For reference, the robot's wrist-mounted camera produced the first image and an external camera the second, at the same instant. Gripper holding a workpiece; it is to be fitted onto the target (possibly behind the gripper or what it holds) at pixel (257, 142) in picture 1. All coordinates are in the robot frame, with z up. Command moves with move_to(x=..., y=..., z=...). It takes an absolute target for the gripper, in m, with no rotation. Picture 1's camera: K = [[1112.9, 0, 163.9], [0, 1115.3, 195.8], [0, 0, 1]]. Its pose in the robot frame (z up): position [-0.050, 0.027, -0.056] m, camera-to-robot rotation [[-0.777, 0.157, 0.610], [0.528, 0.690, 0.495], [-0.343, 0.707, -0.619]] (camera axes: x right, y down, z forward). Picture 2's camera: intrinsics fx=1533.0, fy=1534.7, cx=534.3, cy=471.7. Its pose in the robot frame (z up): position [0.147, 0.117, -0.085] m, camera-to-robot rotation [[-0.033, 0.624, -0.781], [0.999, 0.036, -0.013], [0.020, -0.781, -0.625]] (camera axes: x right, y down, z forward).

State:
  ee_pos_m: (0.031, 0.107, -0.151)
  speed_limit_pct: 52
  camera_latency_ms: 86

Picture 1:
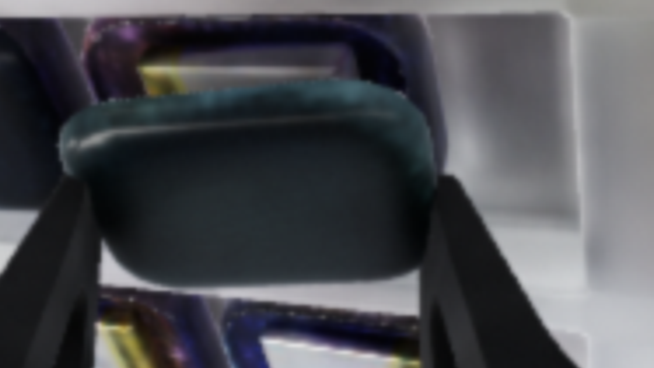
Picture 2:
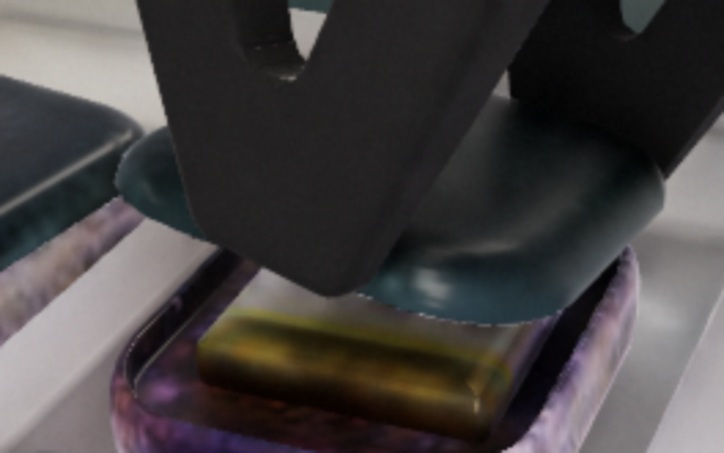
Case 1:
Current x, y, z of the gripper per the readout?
(0.031, 0.107, -0.151)

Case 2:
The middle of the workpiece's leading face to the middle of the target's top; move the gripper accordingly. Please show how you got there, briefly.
Now at (0.031, 0.107, -0.151)
Move by (0.002, -0.001, -0.009)
x: 0.031 + 0.002 = 0.033
y: 0.107 - 0.001 = 0.106
z: -0.151 - 0.009 = -0.160
Final answer: move_to(x=0.033, y=0.106, z=-0.160)
